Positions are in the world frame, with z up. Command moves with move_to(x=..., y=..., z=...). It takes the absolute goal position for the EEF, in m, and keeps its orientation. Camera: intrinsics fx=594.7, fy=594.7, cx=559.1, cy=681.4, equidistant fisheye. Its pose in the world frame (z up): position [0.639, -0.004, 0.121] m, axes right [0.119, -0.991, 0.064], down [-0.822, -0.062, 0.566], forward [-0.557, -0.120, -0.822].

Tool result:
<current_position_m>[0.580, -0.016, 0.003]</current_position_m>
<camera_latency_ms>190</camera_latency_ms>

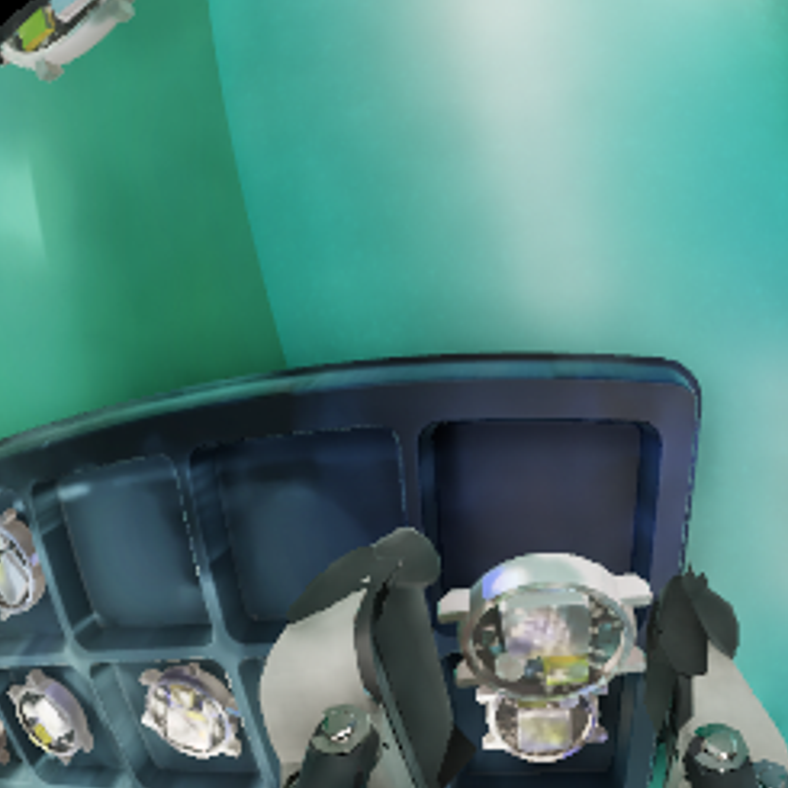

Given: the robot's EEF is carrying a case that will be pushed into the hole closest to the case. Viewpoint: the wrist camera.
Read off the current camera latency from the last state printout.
190 ms
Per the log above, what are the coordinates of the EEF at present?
[0.580, -0.016, 0.003]
